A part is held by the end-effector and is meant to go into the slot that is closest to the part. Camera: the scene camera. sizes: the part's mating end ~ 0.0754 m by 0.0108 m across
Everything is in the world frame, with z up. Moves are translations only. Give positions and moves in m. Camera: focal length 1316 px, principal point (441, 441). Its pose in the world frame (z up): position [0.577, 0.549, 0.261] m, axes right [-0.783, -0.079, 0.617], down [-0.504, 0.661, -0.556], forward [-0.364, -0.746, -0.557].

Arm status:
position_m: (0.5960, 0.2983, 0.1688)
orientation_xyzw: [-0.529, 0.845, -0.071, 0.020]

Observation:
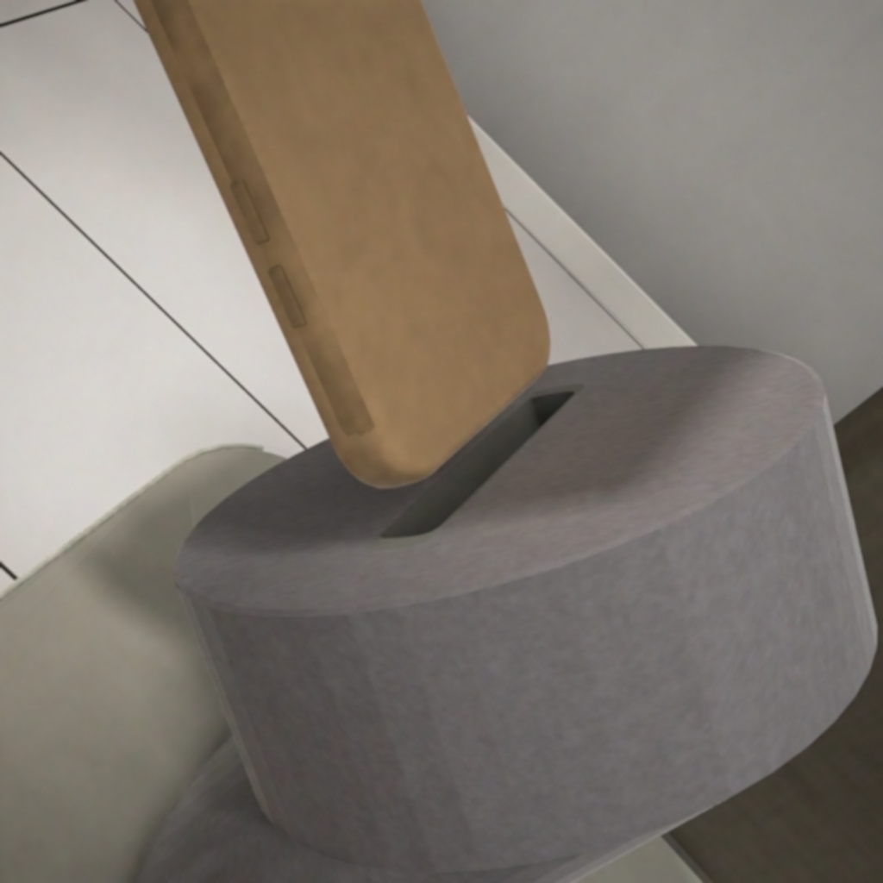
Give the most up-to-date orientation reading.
[-0.529, 0.845, -0.071, 0.020]
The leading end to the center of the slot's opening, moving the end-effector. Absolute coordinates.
(0.5878, 0.2958, 0.1631)
